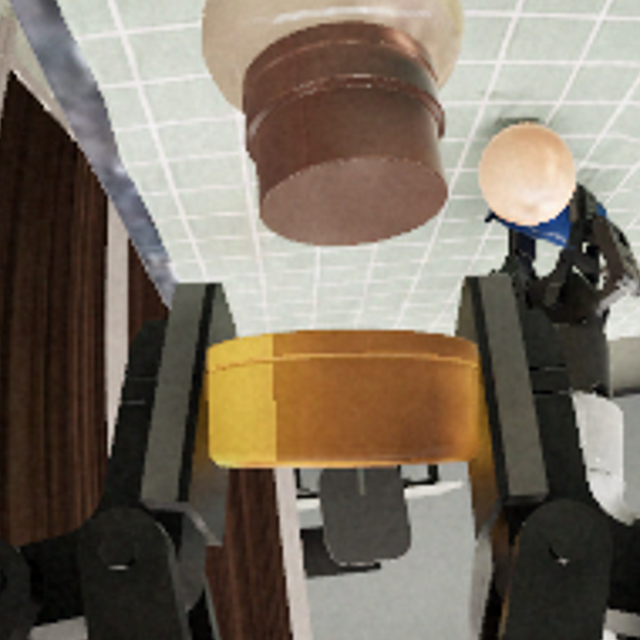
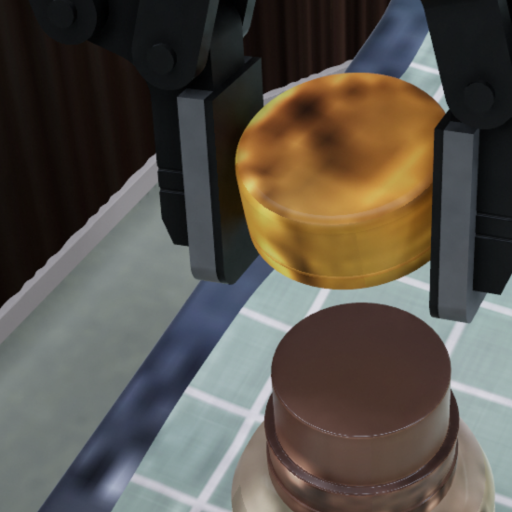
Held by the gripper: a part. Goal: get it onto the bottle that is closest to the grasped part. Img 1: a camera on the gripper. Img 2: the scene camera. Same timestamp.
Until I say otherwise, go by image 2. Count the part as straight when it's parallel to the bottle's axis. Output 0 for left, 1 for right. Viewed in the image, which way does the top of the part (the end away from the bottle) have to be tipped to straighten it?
1

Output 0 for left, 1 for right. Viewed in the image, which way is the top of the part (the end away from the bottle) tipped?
0

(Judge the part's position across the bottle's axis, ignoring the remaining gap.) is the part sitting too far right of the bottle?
no

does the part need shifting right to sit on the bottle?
yes

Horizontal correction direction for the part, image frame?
right

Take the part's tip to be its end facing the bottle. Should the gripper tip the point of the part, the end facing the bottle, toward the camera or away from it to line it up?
Toward the camera

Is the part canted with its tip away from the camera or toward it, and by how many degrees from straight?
Tip away from the camera, 4°

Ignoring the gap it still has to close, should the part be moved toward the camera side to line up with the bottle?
Yes

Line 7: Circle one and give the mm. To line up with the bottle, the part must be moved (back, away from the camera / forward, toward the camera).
Forward, toward the camera, 13 mm

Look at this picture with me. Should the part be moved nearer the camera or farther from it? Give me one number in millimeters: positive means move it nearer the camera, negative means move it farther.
+13 mm
